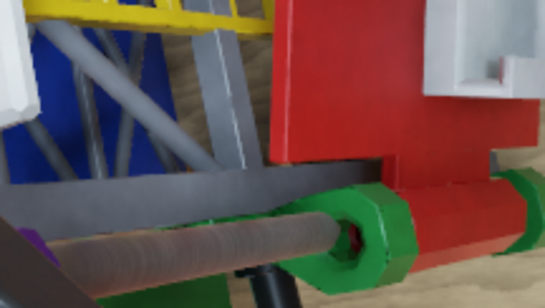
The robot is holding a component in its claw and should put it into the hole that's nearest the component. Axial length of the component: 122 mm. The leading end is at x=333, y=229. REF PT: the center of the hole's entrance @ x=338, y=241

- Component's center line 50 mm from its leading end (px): x=174, y=255
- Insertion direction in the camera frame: [0.65, 0.02, 0.76]
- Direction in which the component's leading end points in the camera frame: [0.52, 0.05, 0.85]
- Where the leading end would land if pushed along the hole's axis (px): x=345, y=227
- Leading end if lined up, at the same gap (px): x=327, y=243
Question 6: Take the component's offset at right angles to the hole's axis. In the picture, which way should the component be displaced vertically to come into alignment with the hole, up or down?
Down
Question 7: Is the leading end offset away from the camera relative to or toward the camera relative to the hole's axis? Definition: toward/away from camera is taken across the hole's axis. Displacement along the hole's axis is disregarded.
Toward
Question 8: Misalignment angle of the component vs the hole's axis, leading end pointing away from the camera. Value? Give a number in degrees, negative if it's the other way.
10
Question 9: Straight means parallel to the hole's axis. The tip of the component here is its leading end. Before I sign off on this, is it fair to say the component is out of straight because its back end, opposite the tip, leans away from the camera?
No
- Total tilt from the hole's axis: 10°
